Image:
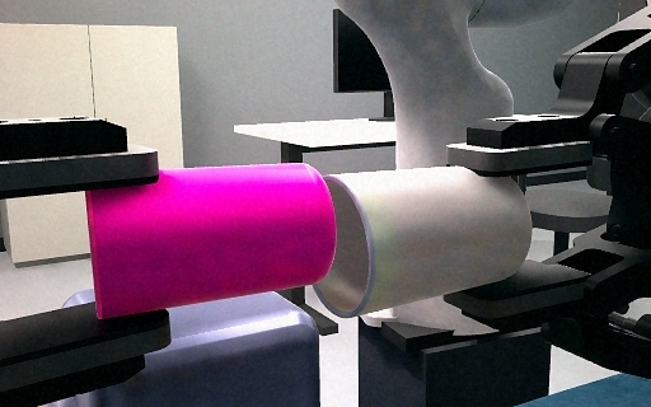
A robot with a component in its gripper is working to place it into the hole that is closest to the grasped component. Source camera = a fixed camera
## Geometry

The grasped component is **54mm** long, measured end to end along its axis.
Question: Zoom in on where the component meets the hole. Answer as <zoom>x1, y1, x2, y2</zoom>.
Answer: <zoom>0, 0, 380, 380</zoom>
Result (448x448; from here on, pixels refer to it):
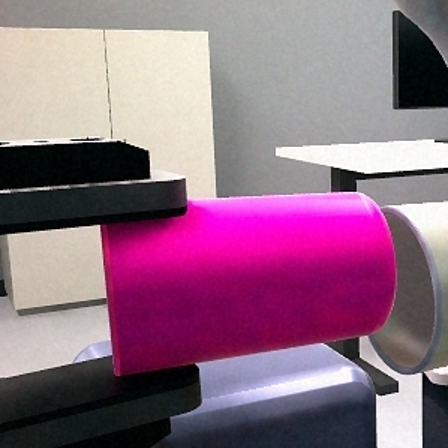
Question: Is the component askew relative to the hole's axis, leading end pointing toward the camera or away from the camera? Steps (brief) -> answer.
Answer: If it were straight, the component would be seen about 62° from end-on
It's seen about 71° from end-on
Its tail end leans 71 - 62 = 9° away from the camera, so its leading end points toward the camera
So: toward
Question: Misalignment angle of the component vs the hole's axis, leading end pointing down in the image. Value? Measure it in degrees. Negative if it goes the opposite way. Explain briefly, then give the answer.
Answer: Leading end at [377, 261]
50 mm back along its center line: [127, 287]
If it were straight, that would be at [133, 295]
The difference has a component of 9.8 px up in the image
At about 5.43 px/mm, that's 9.8 / 5.43 = 1.8 mm
Its tail end leans asin(1.8 / 50) = 2° that way, so its leading end points down in the image
So: 2
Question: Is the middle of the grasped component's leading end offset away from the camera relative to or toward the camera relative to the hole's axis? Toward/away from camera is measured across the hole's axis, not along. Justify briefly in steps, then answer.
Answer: Leading end at [377, 261], hole at [392, 290]
Gap along the axis ≈ 3.2 mm
Pushed straight in, it lands at [390, 259]
Its miss has a component of 3.2 px toward the camera
Scale that way ≈ 2.27 px/mm
Offset = 3.2 / 2.27 = 1.4 mm
So: toward
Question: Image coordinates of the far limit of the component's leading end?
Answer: [358, 266]
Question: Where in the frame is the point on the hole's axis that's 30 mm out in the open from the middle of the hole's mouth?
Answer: [258, 312]
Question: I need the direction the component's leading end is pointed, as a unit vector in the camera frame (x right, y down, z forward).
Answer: [0.94, -0.09, 0.33]
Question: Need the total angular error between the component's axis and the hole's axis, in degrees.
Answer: 9°
